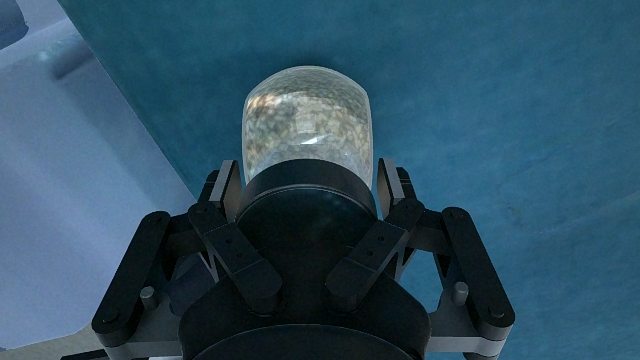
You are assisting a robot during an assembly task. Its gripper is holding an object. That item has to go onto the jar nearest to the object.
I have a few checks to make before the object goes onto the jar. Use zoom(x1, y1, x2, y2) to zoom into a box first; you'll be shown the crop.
zoom(180, 120, 420, 360)
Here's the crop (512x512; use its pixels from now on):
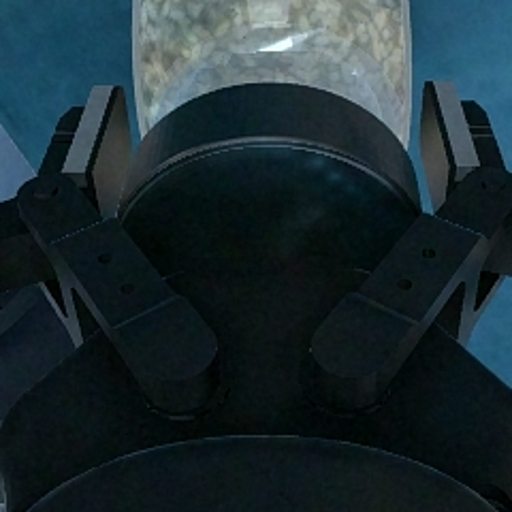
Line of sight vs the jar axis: 40 degrees
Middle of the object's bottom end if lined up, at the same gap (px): [275, 211]

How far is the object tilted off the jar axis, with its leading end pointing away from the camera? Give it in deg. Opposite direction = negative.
0

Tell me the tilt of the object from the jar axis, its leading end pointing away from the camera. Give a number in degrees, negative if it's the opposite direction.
0
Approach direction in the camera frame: [-0.02, -0.59, 0.81]
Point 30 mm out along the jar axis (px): [275, 282]

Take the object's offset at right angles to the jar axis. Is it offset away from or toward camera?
Toward

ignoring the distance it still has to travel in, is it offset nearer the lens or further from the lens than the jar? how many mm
nearer the lens, 2.6 mm
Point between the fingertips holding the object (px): [274, 107]
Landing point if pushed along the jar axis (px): [272, 179]
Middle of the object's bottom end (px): [271, 203]

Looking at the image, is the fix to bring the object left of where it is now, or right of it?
The fix is to bring it right.

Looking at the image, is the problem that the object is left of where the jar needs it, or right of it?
It's left of it.
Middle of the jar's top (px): [275, 187]
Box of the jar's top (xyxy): [146, 79, 404, 278]
